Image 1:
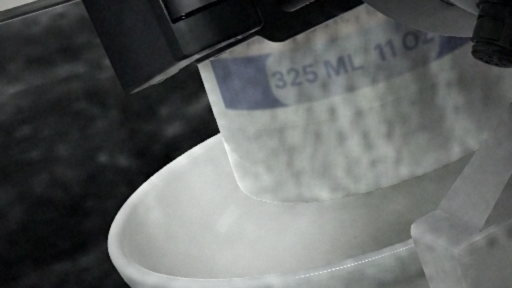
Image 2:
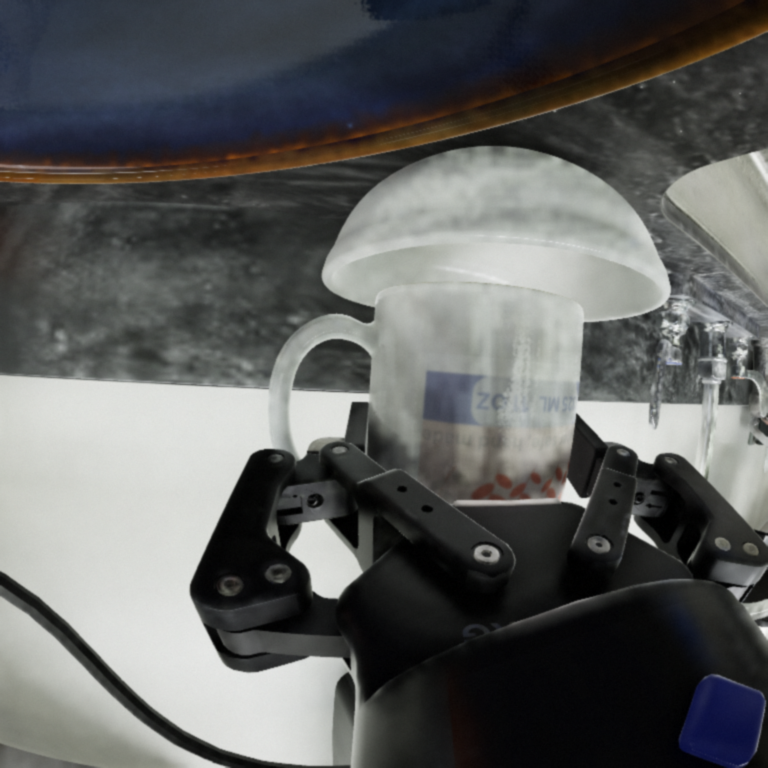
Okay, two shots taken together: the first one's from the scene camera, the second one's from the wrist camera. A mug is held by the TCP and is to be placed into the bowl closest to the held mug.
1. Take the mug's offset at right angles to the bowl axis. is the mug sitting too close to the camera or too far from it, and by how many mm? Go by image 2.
too close to the camera, 8.1 mm
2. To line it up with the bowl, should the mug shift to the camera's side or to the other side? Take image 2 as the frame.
the other side
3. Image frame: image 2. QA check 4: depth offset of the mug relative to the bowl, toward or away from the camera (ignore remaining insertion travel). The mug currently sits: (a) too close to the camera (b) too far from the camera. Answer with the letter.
a
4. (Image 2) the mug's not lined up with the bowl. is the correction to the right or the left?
to the right
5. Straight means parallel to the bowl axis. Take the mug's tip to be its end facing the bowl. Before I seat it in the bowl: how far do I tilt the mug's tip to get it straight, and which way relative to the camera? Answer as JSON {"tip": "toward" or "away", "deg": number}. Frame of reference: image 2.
{"tip": "away", "deg": 2}
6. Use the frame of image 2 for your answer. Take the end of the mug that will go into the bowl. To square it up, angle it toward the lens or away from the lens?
Away from the lens
